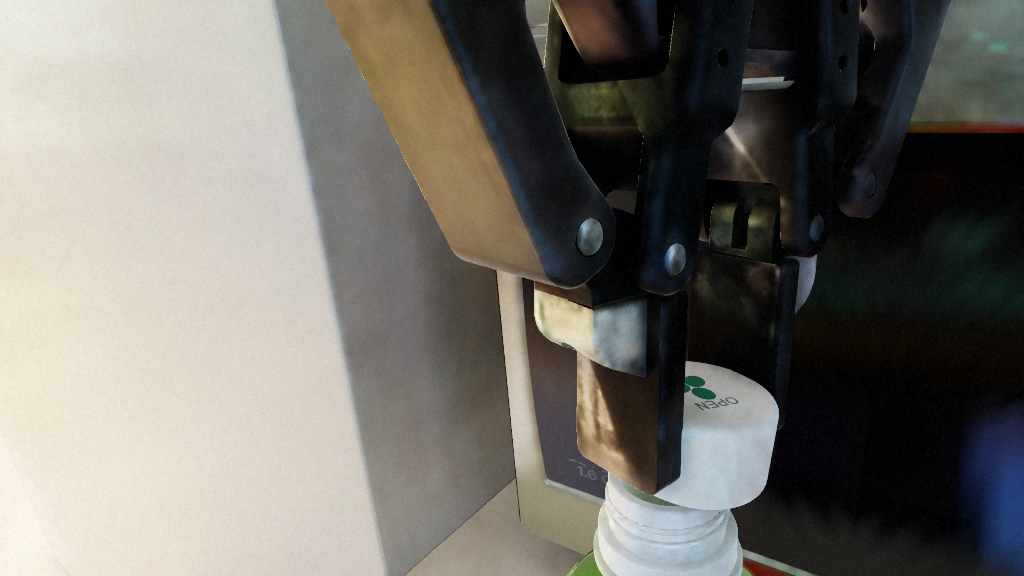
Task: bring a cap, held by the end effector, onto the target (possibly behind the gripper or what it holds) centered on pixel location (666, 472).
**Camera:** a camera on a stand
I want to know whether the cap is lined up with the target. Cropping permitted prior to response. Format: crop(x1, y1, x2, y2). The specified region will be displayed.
crop(480, 246, 810, 576)
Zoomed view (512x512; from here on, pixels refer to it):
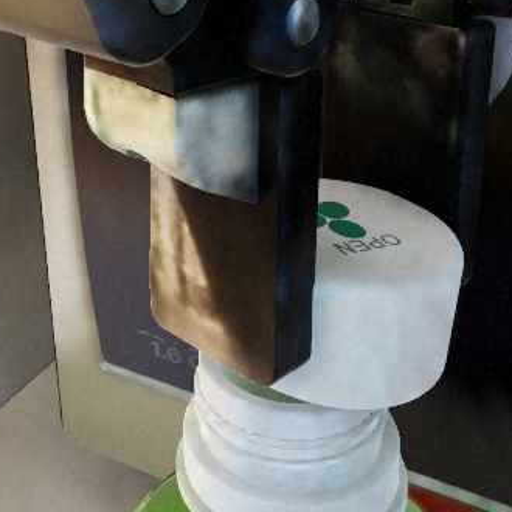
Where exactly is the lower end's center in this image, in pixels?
(325, 340)
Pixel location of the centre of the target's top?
(289, 351)
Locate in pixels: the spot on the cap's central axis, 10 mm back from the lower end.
(334, 275)
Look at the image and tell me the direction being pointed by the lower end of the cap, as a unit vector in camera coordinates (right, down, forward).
[-0.03, 0.94, 0.34]
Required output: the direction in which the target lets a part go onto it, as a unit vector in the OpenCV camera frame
[0.08, 0.93, 0.35]
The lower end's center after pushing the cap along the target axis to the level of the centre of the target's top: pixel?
(324, 361)
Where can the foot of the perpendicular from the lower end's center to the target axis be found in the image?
(289, 330)
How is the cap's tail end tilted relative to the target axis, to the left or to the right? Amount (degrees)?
right, 6.2 degrees
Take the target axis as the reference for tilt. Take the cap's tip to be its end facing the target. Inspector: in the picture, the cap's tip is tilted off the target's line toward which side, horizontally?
Left
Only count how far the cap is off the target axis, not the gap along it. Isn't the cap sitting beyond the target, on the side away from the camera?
No
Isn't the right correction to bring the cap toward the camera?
No
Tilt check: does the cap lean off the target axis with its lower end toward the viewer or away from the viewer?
toward
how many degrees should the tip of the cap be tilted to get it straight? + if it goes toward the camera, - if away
-2.4°
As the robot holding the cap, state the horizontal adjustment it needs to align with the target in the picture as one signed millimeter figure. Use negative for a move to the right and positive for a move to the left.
+5 mm
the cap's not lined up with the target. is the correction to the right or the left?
to the left
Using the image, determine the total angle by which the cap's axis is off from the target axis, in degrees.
6.7 degrees
